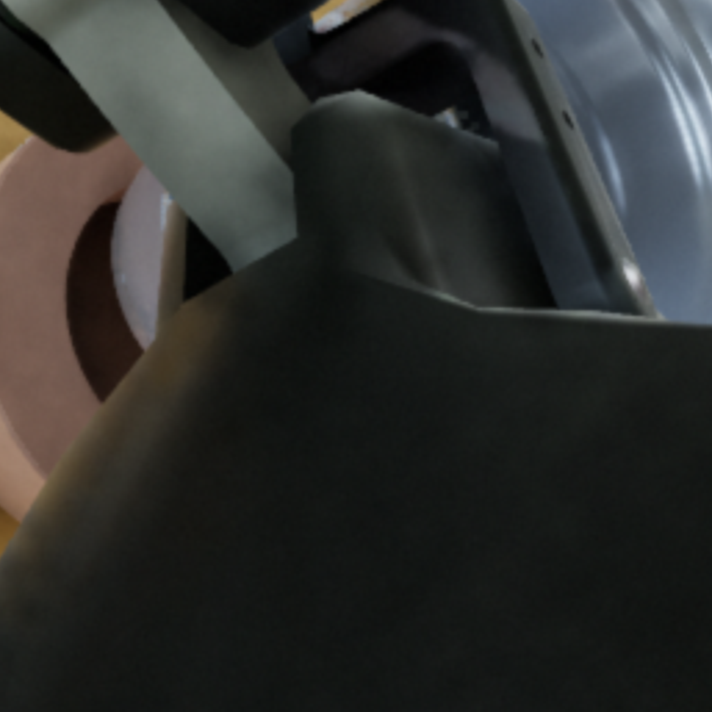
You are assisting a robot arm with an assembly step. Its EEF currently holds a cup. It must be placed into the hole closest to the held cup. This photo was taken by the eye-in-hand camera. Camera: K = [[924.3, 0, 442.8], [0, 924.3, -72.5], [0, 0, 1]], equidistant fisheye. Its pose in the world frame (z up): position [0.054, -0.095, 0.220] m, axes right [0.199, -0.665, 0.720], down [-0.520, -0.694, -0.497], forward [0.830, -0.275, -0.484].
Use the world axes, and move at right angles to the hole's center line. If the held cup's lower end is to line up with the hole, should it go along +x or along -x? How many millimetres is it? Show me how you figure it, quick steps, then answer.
Move toward the bottom of the picture ≈ 7.2 mm, along [-0.58, -0.81, 0.00]
Move to the far side ≈ -9.4 mm, along [0.81, -0.58, 0.00]
x: 7.2 × -0.58 + -9.4 × 0.81 = -11.8 mm
=> -x, 11.8 mm

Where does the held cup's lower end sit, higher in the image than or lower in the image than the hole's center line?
Higher

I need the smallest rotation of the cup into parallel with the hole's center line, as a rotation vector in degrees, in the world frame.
[0, 2, 0]

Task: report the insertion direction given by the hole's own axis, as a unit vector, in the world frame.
[0.00, 0.00, -1.00]

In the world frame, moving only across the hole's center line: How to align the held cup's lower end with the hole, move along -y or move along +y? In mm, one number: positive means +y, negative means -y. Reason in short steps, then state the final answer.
Move toward the bottom of the picture ≈ 7.2 mm, along [-0.58, -0.81, 0.00]
Move to the far side ≈ -9.4 mm, along [0.81, -0.58, 0.00]
y: 7.2 × -0.81 + -9.4 × -0.58 = -0.4 mm
=> -0.4

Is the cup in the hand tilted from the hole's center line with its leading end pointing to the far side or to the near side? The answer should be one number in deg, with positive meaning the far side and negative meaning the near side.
1

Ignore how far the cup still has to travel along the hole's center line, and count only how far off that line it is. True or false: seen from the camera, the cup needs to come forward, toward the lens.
True

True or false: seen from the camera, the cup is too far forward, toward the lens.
False

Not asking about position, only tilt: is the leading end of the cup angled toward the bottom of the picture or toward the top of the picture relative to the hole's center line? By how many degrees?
Up, 1°
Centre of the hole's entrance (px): x=202, y=318
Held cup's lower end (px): x=230, y=274
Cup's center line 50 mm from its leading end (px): x=369, y=217
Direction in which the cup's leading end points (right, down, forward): [-0.72, 0.48, 0.51]
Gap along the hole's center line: 4.7 mm
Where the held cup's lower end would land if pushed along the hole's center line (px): x=219, y=279
